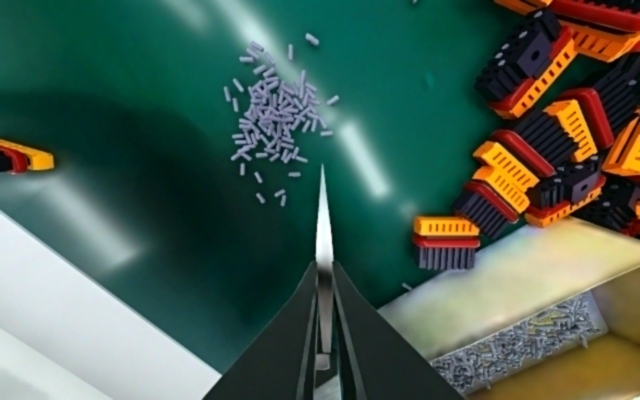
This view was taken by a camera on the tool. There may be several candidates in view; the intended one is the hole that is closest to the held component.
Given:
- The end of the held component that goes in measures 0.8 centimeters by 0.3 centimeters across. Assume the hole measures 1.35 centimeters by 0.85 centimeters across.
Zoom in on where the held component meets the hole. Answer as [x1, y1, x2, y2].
[290, 290, 390, 390]
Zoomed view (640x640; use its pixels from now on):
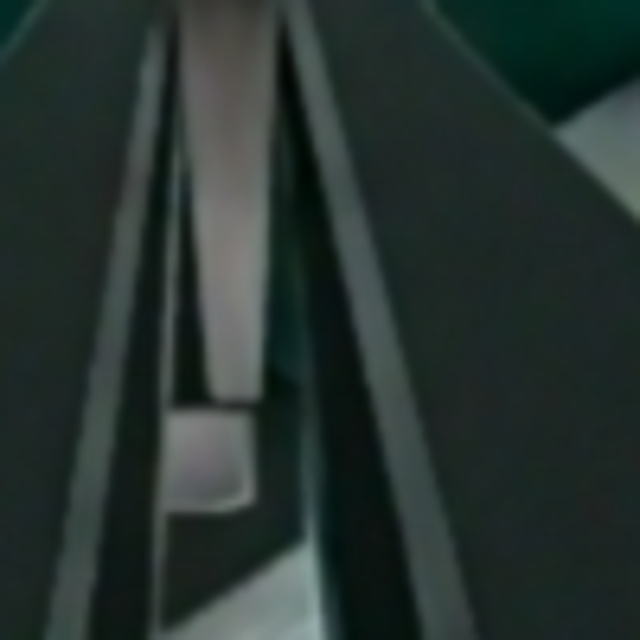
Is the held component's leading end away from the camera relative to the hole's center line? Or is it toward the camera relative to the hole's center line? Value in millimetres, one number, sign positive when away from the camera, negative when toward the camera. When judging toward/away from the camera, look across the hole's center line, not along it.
3
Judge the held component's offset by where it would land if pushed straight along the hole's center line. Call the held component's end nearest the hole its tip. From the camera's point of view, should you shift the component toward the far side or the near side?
The near side
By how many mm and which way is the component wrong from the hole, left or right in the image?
7 mm right
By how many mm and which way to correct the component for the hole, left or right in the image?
7 mm left
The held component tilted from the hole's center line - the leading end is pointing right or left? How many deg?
left, 3 deg
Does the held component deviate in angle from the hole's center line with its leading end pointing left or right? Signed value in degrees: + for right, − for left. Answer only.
-3
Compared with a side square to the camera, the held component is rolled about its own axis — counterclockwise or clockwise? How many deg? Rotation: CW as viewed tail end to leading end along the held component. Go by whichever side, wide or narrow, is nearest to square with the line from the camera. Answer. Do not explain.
0 deg
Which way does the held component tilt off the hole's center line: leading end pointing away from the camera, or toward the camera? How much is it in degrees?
away, 3 deg
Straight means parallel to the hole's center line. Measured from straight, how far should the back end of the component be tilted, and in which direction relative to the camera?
3°, away from the camera
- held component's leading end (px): (234, 392)
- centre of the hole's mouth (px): (176, 458)
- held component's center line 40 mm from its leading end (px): (227, 86)
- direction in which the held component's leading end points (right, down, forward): [0.03, 0.95, 0.31]
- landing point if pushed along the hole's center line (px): (237, 416)
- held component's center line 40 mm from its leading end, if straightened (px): (200, 72)
